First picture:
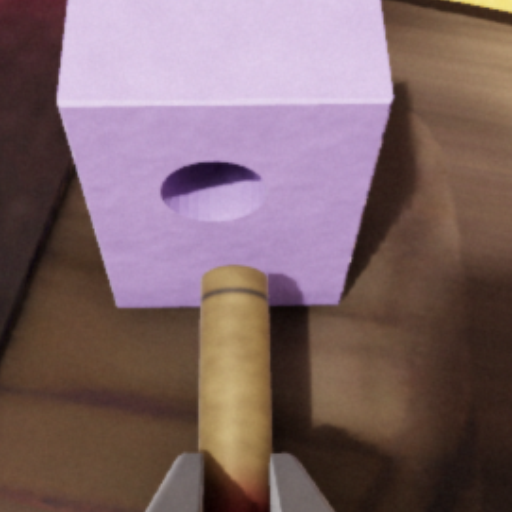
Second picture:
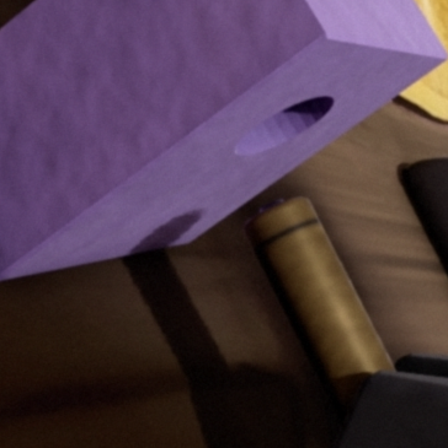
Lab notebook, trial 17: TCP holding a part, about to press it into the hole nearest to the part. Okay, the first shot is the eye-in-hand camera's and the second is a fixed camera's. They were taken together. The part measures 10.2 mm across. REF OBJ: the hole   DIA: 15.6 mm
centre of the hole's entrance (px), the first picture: (214, 193)
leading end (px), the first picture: (234, 270)
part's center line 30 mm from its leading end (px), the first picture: (235, 468)
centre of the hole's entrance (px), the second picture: (285, 126)
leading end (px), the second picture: (271, 204)
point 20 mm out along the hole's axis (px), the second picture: (356, 243)
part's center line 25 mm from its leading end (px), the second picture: (347, 355)
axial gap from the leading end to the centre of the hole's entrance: 8 mm
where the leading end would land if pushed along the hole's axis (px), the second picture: (245, 161)
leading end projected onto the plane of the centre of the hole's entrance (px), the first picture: (233, 227)

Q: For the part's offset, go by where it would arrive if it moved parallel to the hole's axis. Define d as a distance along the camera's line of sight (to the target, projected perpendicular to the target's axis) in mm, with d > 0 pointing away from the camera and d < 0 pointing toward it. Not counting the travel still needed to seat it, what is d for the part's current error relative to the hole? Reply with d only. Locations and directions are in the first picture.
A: 10

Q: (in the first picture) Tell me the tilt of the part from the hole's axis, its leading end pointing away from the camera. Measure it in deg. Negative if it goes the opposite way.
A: -4

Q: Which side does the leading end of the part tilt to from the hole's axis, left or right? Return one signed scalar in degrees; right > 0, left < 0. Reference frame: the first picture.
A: 1

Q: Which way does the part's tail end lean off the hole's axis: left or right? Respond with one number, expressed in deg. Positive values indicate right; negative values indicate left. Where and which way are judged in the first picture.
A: -1

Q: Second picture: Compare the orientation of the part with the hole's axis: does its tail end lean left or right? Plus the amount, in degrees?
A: left, 4°

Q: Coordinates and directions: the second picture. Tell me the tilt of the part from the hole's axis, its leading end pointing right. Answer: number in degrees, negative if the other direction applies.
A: 4
